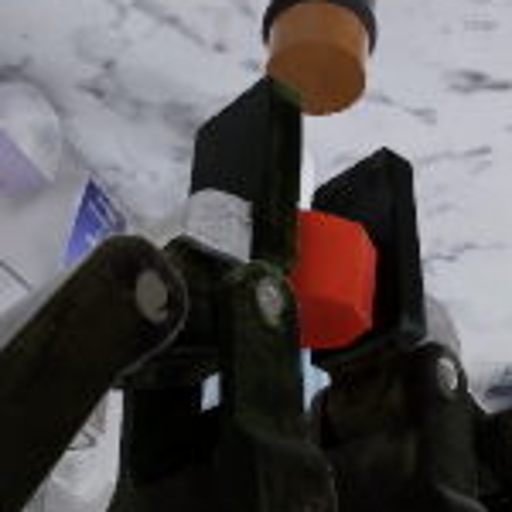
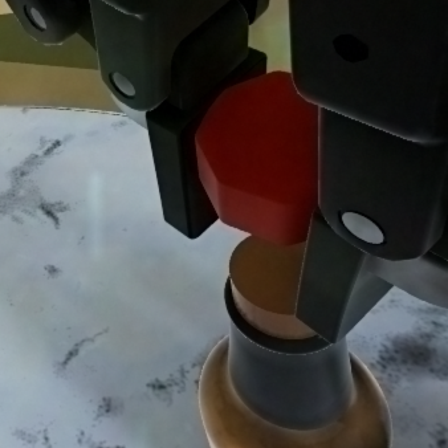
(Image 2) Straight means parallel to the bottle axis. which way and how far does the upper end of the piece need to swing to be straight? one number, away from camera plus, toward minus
+8°
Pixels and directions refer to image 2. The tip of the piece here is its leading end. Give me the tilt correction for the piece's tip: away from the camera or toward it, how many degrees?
Toward the camera, 8°
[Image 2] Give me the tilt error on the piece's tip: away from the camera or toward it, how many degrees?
Away from the camera, 8°
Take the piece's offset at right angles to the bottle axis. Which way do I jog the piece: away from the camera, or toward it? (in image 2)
away
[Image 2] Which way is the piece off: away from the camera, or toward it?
toward
